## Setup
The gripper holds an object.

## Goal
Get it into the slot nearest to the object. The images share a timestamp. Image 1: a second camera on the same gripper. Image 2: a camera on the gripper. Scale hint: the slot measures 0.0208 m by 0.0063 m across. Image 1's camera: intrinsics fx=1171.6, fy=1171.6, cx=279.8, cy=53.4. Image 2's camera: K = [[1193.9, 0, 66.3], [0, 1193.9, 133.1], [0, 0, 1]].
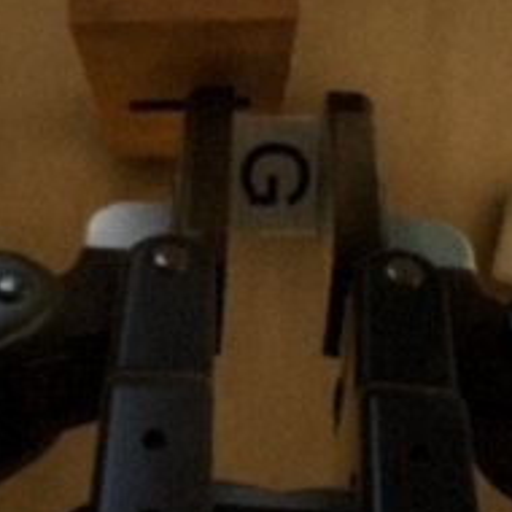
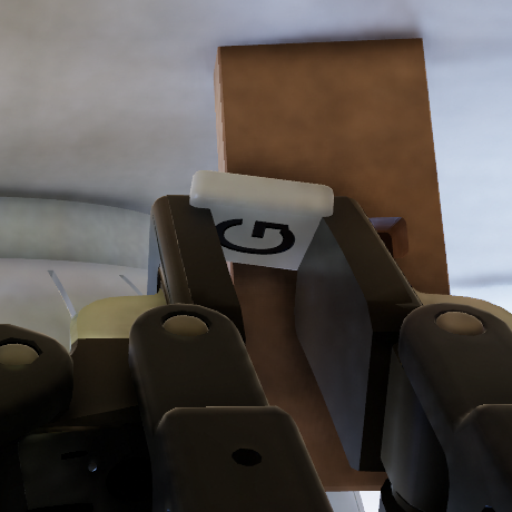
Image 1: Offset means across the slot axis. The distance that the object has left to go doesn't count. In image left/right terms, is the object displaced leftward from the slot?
No
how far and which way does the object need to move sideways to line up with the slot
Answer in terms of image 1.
14 mm left
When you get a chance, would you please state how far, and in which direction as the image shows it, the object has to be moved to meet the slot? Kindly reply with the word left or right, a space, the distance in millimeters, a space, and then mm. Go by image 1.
left 14 mm
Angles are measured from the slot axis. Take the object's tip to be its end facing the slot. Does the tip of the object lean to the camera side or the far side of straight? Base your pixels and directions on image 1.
It leans to the camera side, by 15°.
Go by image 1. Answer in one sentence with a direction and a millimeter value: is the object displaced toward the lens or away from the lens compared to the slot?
It is displaced 2 mm toward the lens.
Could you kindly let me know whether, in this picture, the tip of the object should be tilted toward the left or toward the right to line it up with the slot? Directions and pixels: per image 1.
The tip should be tilted toward the left.
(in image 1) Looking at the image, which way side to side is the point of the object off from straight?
Right
